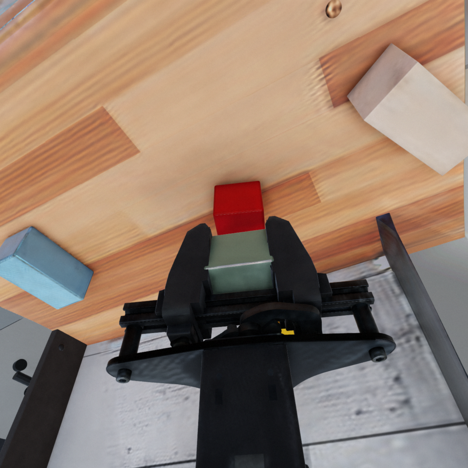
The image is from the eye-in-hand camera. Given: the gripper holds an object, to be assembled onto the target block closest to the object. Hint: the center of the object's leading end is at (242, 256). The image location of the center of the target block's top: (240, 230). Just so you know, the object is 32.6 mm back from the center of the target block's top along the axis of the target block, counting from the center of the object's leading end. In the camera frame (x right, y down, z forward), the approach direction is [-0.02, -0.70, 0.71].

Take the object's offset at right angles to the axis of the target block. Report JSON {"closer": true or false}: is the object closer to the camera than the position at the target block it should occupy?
{"closer": true}

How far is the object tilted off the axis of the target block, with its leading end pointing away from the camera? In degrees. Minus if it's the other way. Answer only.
16

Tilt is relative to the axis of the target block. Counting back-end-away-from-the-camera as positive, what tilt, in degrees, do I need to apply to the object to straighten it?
16 degrees

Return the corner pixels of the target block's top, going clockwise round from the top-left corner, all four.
(212, 214), (263, 209), (266, 244), (220, 248)

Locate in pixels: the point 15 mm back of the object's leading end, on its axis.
(242, 274)

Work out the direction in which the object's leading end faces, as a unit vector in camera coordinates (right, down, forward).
[0.00, -0.48, 0.88]

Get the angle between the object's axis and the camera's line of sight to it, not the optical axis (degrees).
33

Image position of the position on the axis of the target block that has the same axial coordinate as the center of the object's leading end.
(242, 271)

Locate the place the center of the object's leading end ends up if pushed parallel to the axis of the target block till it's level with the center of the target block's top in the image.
(239, 215)
